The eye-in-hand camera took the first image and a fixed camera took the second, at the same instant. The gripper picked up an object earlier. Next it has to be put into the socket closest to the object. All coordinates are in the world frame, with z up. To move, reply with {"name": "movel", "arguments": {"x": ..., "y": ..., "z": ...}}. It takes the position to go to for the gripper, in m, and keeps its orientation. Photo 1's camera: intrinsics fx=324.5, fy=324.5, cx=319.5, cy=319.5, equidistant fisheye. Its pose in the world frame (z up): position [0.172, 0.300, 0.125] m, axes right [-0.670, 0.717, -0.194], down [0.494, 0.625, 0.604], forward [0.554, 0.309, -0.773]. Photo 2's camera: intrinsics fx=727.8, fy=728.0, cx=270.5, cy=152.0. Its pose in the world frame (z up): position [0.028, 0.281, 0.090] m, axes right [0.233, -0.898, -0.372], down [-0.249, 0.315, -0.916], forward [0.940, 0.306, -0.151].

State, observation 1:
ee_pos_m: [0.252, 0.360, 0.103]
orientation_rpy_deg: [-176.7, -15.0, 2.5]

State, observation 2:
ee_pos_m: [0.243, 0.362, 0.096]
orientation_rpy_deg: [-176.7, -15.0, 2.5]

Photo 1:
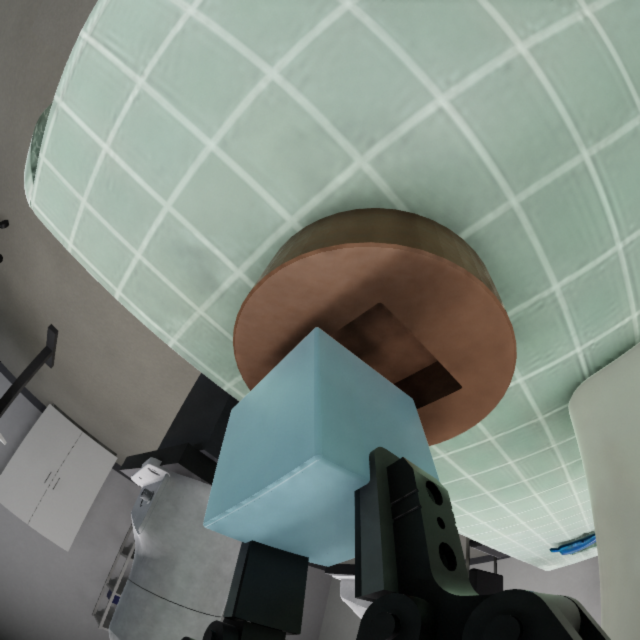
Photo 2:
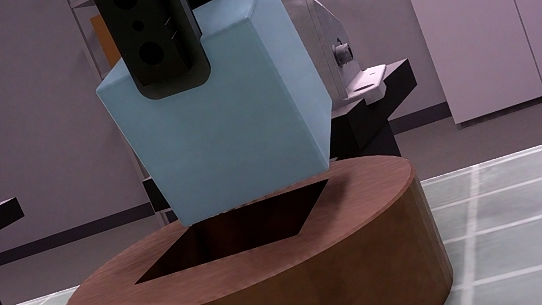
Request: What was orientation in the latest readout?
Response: [-176.7, -15.0, 2.5]
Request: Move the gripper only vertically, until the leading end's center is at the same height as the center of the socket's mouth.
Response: {"name": "movel", "arguments": {"x": 0.243, "y": 0.362, "z": 0.080}}
